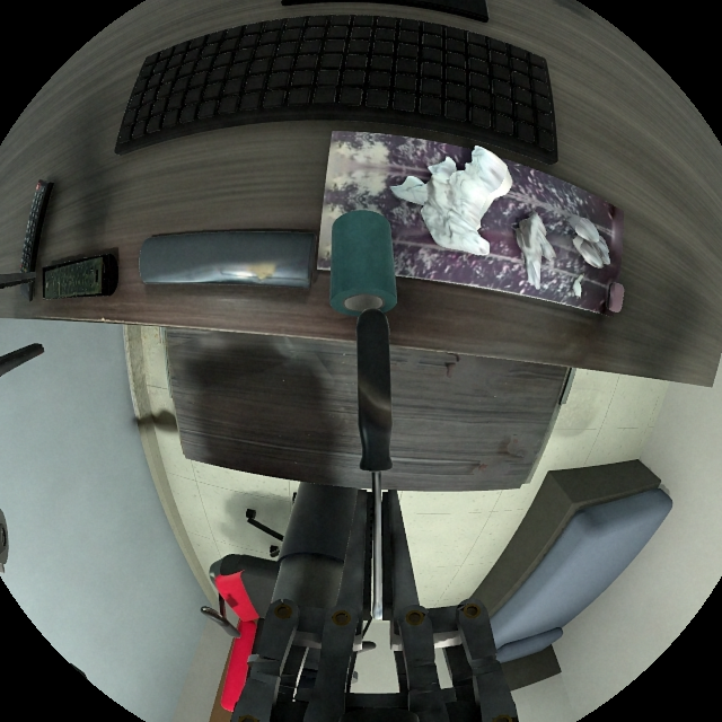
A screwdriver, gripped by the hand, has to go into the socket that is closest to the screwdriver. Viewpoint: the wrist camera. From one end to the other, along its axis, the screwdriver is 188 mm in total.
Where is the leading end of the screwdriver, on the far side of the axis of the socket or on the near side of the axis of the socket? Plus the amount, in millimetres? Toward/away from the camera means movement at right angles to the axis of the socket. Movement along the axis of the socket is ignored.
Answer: 8 mm to the far side

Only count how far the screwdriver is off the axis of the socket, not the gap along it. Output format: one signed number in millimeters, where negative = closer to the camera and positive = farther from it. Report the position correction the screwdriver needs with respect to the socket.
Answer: -8

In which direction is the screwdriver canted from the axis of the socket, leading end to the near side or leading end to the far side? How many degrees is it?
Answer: 2° to the near side

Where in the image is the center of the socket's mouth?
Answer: (363, 303)

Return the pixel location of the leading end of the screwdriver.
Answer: (372, 309)

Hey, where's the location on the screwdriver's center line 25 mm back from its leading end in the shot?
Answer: (373, 352)

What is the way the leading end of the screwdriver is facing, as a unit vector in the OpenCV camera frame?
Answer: [-0.02, -0.98, 0.20]

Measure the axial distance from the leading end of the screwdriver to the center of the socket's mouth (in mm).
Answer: 0

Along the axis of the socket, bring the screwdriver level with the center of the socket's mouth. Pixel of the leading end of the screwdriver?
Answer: (372, 309)

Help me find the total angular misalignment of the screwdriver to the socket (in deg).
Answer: 2
